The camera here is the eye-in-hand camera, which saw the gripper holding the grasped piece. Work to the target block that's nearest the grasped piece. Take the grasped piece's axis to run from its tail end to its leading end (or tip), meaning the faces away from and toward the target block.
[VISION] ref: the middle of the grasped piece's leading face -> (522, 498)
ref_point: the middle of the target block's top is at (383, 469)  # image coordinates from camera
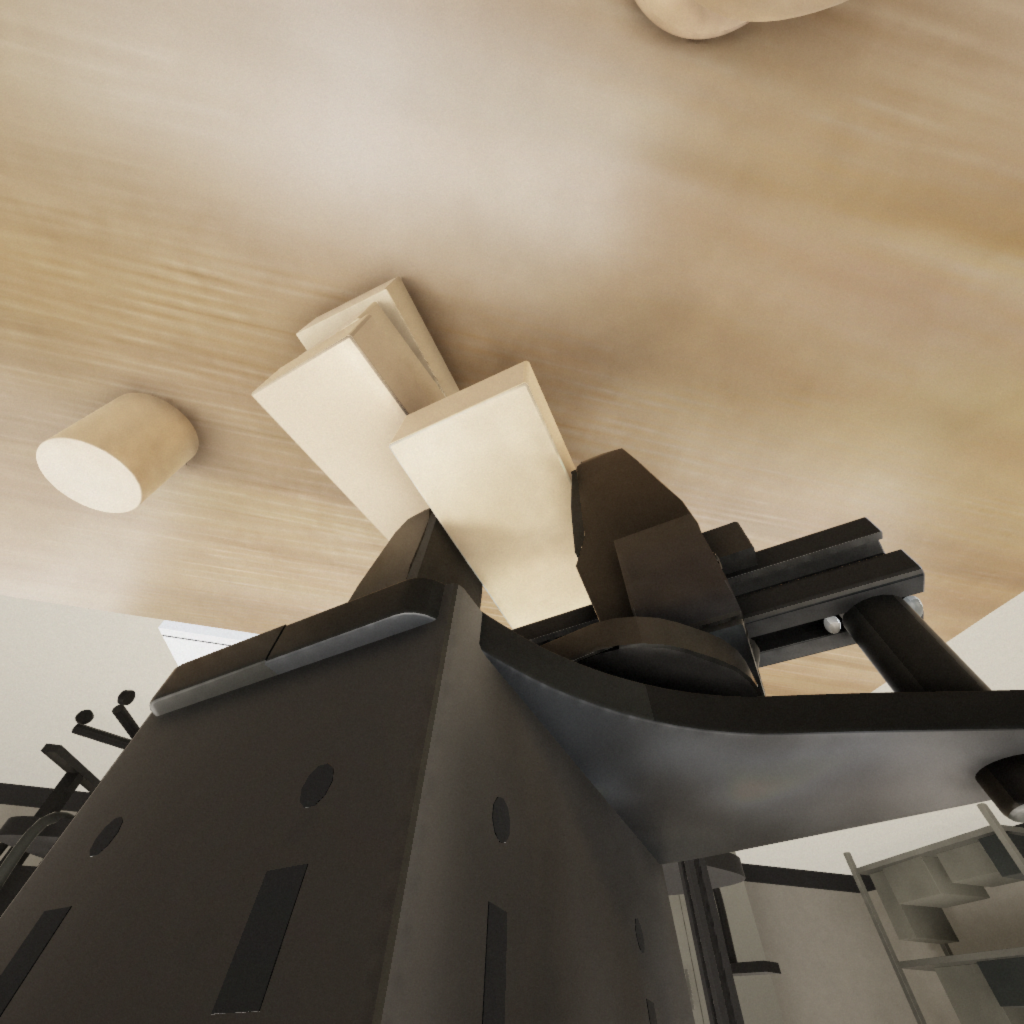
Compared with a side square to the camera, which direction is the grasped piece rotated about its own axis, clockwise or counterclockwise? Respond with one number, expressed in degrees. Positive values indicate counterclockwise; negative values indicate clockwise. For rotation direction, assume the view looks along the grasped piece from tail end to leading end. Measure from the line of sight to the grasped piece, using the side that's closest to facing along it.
+26
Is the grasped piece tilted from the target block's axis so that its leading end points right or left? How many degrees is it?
2° right
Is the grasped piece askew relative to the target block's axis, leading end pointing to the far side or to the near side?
far side
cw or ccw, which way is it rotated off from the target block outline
cw
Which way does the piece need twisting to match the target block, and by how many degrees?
Counterclockwise, 2°
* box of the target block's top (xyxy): [249, 333, 492, 560]
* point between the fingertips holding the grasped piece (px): (521, 511)
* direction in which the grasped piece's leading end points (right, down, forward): [0.04, -0.57, 0.82]
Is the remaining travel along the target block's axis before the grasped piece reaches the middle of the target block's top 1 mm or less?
no
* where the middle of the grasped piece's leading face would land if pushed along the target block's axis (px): (522, 483)
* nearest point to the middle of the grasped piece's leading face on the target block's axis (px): (377, 483)
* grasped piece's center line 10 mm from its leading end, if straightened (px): (521, 525)
